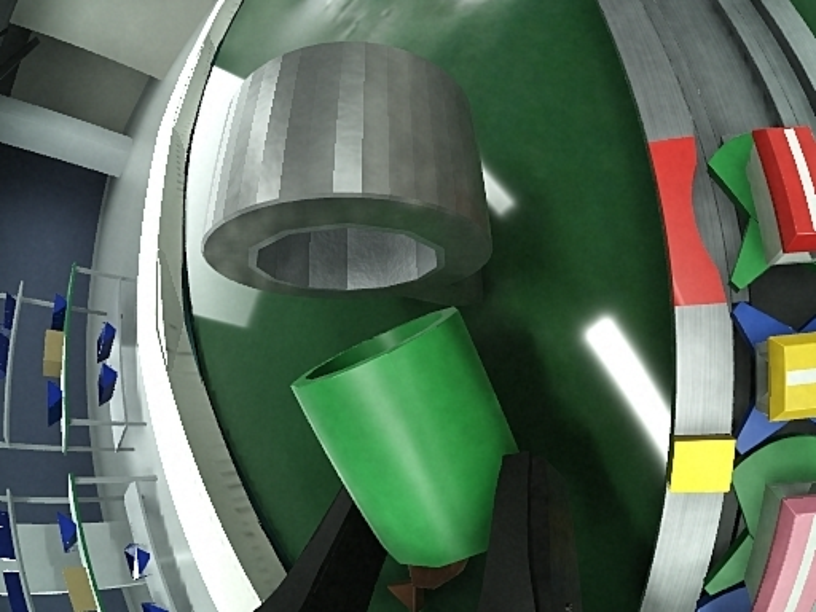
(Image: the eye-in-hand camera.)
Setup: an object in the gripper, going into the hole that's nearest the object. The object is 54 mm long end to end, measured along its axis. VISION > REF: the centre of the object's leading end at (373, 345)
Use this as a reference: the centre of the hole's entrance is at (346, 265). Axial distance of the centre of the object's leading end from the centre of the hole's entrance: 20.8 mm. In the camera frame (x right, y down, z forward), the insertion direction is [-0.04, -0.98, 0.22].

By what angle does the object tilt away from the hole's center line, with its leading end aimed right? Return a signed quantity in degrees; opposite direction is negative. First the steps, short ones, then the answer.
Leading end at (373, 345)
50 mm back along its center line: (450, 499)
If it were straight, that would be at (381, 534)
The difference has a component of 74.7 px right
At about 3.66 px/mm, that's 74.7 / 3.66 = 20.4 mm
Its rear end leans asin(20.4 / 50) = 24° that way, so its leading end points left
=> -24

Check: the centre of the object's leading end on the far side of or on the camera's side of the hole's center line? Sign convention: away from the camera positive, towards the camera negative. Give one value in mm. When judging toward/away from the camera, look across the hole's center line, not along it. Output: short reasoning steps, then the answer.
Leading end at (373, 345), hole at (346, 265)
Gap along the axis ≈ 20.8 mm
Pushed straight in, it lands at (372, 267)
Its miss has a component of 2.2 px away from the camera
Scale that way ≈ 1.2 px/mm
Offset = 2.2 / 1.2 = 1.8 mm
=> 1.8

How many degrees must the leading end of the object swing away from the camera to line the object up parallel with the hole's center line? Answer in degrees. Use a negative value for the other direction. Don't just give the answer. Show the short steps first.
If it were straight, the object would be seen about 83° from end-on
It's seen about 96° from end-on
Its rear end leans 96 - 83 = 13° away from the camera, so its leading end points towards the camera
=> 13

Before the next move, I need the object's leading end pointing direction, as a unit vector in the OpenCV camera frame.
[-0.42, -0.91, -0.05]

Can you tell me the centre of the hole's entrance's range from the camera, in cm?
10.1 cm

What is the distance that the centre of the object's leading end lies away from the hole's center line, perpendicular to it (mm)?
7.0 mm
